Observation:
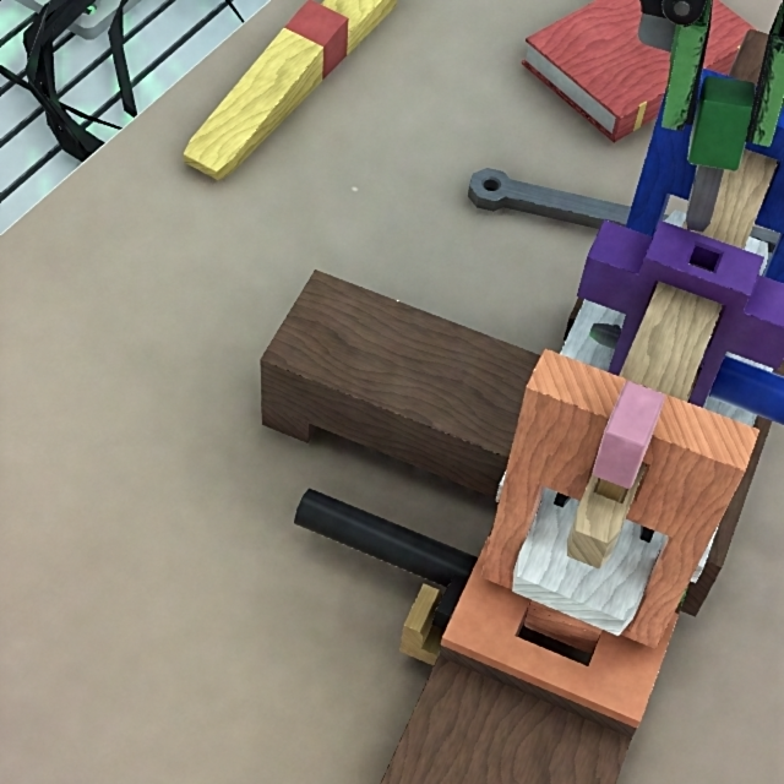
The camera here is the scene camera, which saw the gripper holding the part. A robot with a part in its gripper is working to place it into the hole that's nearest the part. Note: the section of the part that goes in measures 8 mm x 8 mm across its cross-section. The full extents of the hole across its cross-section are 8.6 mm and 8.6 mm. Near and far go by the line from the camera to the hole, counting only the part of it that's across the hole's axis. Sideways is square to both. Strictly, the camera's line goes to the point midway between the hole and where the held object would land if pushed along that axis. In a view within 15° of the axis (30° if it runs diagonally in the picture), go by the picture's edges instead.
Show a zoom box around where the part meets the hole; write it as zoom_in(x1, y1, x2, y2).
zoom_in(600, 150, 780, 330)
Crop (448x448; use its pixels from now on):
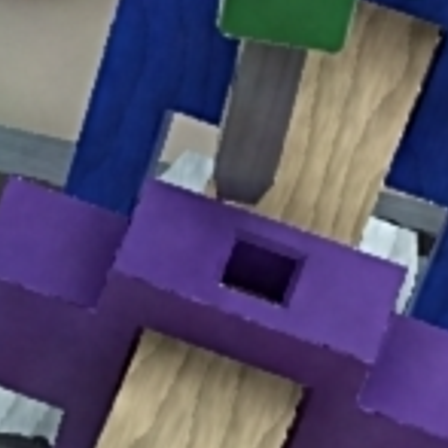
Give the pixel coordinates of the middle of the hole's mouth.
(259, 267)
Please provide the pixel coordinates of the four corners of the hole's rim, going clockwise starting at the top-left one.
(235, 230), (303, 254), (283, 304), (215, 280)
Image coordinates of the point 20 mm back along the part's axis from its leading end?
(268, 68)
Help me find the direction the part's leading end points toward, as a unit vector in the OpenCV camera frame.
[-0.05, 0.72, 0.69]
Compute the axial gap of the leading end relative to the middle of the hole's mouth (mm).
4 mm
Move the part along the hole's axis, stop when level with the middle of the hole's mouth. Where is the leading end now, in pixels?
(231, 210)
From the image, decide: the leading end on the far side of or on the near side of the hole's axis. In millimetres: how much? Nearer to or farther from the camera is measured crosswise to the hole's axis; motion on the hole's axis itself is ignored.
Far side, 8 mm
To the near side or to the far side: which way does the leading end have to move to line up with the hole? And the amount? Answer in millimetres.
Near side, 8 mm
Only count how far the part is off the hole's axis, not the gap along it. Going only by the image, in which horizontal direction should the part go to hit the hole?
Rightward
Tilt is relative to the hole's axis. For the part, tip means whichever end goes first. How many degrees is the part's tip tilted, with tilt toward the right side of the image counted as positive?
5°
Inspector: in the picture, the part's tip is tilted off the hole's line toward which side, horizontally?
Right
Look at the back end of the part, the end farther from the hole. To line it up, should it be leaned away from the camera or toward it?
Toward it
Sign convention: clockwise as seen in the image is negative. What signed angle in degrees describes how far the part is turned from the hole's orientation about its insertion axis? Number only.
11
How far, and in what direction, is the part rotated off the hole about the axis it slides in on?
11 degrees counterclockwise
